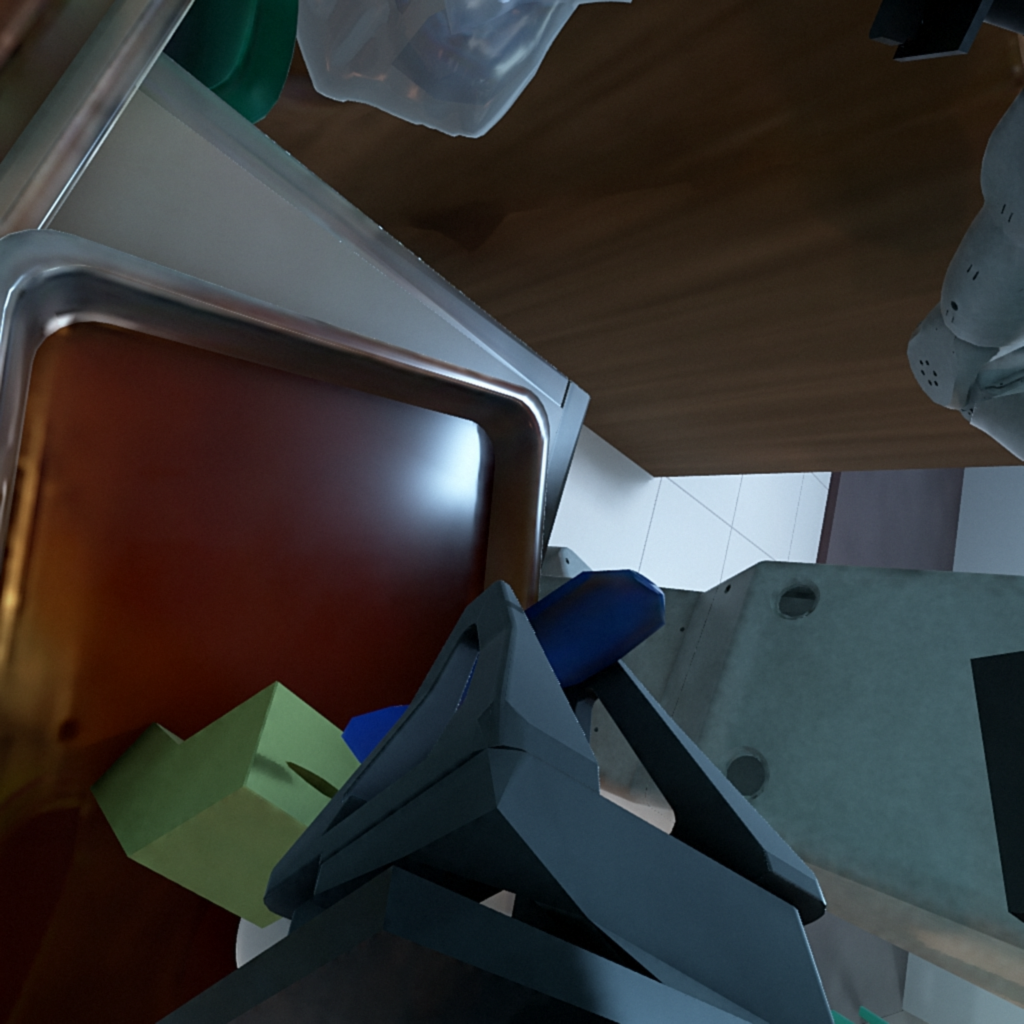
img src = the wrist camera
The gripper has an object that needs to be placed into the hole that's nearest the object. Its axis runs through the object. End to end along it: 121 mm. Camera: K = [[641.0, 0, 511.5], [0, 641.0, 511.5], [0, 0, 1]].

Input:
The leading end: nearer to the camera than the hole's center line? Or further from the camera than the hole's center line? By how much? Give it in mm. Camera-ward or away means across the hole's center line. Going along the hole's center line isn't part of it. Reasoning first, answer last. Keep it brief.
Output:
Leading end at (366,761), hole at (322,786)
Gap along the axis ≈ 25.2 mm
Pushed straight in, it lands at (309,795)
Its miss has a component of 16.3 px nearer to the camera
Scale that way ≈ 2.0 px/mm
Offset = 16.3 / 2.0 = 8.2 mm
Final answer: nearer, 8.2 mm

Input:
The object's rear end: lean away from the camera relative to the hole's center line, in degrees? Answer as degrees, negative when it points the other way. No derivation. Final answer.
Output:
-21
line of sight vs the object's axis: 35 deg
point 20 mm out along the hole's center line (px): (366,760)
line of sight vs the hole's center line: 52 deg
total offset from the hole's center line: 8.1 mm
